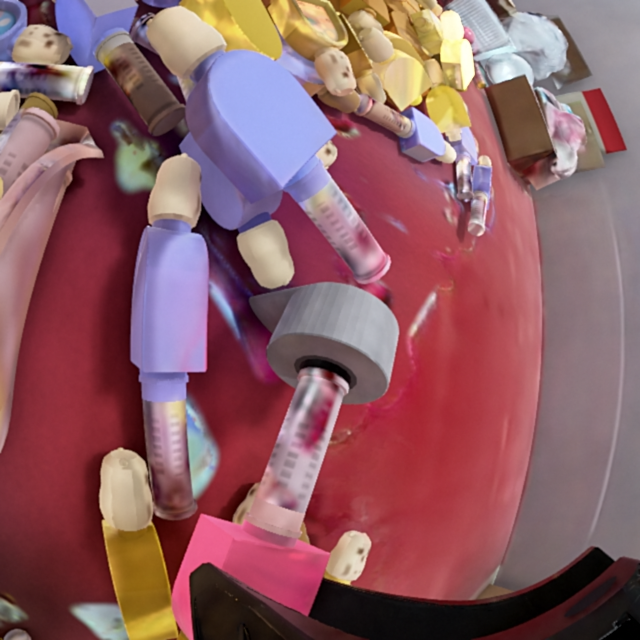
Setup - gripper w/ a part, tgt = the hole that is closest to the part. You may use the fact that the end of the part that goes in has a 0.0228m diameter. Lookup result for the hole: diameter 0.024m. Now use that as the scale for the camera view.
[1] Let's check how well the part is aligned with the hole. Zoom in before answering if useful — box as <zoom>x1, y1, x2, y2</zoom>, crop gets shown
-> <zoom>200, 300, 440, 540</zoom>
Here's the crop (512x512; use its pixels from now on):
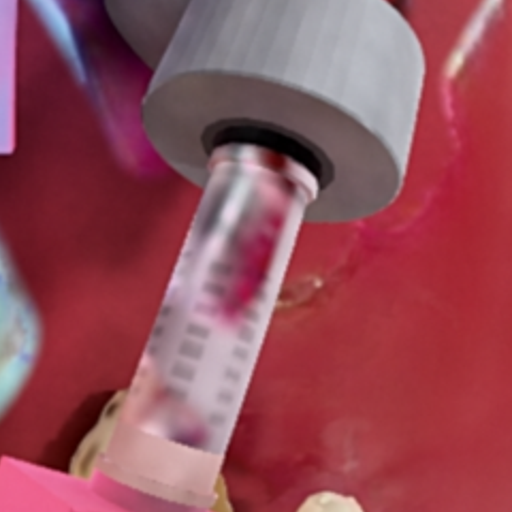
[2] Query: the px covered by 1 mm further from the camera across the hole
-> 2.2
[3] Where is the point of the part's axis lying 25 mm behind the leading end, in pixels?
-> (226, 279)
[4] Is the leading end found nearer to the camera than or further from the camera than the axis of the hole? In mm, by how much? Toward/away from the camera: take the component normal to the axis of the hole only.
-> 0 mm
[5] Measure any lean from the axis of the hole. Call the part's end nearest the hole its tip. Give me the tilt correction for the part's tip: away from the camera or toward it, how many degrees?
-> Away from the camera, 7°
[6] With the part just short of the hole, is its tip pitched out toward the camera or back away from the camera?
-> Out toward the camera
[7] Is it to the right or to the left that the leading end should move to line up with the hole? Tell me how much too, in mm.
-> 0 mm
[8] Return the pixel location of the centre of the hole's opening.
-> (266, 158)
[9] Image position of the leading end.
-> (265, 168)
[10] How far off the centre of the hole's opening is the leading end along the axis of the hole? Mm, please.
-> 2 mm
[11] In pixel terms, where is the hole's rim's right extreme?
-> (322, 177)
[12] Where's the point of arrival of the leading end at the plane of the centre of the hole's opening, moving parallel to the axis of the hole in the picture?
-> (268, 159)
